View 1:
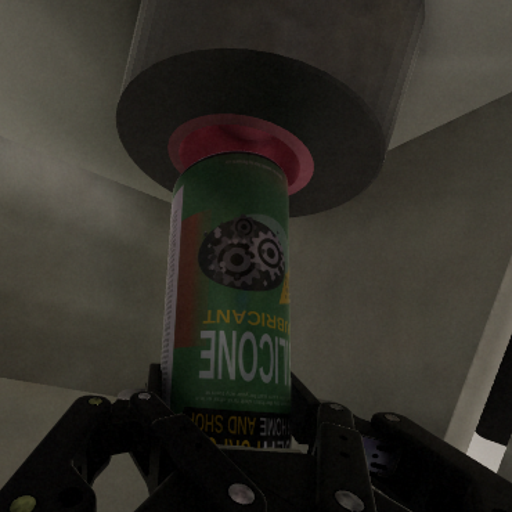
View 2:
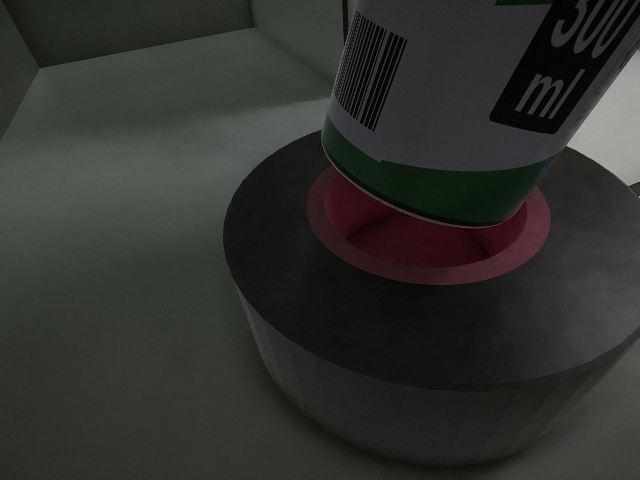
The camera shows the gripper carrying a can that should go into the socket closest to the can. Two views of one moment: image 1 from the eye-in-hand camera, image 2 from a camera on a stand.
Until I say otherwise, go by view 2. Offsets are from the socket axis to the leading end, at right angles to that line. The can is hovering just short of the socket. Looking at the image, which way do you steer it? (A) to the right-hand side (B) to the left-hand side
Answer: A
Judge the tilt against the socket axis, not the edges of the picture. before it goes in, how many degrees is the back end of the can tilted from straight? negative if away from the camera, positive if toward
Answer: -7.1°
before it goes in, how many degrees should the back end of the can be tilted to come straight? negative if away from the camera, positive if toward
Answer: +7.1°
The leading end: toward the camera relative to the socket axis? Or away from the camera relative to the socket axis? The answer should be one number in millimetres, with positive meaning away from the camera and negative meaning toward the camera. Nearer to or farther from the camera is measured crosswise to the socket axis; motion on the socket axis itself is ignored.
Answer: -3.1
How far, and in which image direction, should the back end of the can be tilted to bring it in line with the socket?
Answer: 18.0° to the left
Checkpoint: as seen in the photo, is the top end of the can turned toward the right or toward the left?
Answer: right
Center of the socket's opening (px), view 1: [236, 166]
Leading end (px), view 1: [228, 193]
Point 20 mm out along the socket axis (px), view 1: [227, 201]
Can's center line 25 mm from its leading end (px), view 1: [227, 232]
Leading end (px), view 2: [415, 167]
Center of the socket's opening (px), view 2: [420, 197]
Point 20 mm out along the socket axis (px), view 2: [426, 146]
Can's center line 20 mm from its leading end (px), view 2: [443, 108]
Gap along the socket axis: 13.8 mm
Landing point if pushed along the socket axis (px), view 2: [412, 201]
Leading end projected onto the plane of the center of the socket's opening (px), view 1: [234, 170]
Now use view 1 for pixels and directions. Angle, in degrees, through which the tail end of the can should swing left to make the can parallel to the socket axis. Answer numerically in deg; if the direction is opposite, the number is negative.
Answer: 12.0
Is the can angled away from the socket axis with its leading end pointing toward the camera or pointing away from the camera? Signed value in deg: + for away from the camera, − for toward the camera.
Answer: 15.3
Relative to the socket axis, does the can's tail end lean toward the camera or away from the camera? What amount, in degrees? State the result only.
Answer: 15.3° toward
